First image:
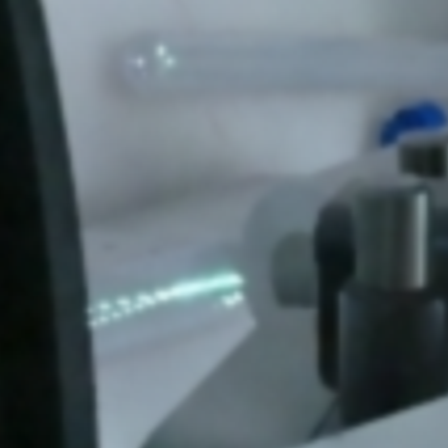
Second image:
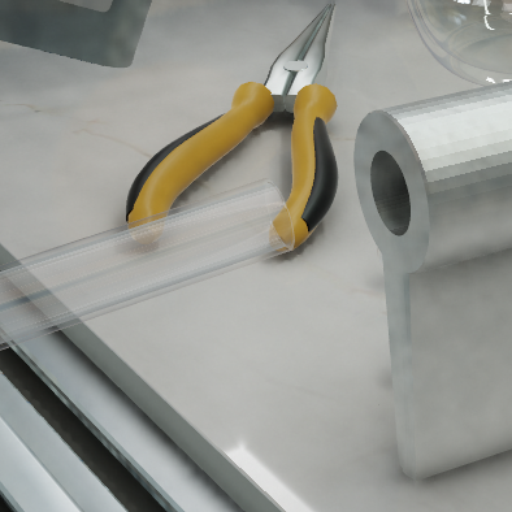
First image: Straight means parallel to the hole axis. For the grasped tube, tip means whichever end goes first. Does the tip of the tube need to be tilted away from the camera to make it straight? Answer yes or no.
yes
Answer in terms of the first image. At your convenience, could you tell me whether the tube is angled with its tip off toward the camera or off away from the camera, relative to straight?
Toward
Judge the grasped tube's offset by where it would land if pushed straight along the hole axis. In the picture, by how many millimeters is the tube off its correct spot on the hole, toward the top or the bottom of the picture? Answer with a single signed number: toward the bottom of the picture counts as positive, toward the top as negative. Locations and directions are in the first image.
-5.3 mm
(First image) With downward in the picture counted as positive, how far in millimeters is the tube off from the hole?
-5.3 mm
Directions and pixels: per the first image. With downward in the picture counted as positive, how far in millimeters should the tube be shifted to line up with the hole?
+5.3 mm
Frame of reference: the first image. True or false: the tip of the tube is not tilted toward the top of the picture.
True
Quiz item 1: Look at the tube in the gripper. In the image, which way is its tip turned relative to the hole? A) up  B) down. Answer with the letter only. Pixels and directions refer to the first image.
B
